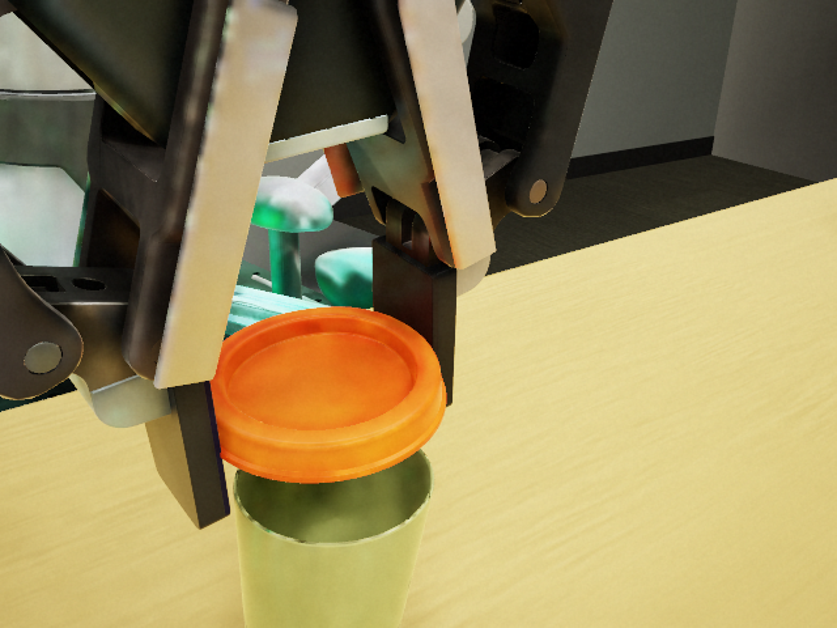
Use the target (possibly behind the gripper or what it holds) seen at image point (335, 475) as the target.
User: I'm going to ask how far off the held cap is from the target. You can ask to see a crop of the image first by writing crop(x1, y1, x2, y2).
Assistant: crop(60, 208, 480, 628)
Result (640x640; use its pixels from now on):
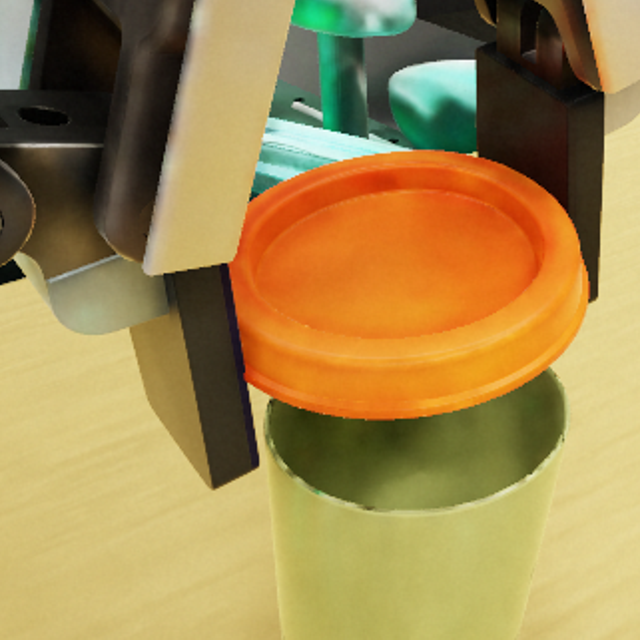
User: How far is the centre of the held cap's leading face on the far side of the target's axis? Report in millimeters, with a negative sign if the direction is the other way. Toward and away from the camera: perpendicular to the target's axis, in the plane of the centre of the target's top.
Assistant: -3
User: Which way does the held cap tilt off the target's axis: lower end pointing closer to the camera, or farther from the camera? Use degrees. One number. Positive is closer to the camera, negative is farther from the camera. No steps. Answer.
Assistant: -5
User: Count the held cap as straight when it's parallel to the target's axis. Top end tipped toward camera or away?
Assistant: toward
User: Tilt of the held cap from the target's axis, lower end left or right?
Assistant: Right
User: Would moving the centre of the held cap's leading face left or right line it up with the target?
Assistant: Right
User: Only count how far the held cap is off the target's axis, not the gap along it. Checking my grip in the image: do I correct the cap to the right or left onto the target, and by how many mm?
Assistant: Right, 2 mm
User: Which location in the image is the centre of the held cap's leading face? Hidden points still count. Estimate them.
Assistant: (402, 288)
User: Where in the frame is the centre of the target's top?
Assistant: (419, 407)
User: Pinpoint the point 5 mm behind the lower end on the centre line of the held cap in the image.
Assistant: (400, 257)
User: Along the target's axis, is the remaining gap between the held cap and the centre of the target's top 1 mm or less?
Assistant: No
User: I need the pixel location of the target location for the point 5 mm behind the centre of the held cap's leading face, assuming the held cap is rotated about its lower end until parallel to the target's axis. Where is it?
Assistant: (401, 255)
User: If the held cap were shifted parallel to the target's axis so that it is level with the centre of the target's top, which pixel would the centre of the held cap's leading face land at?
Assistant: (406, 419)
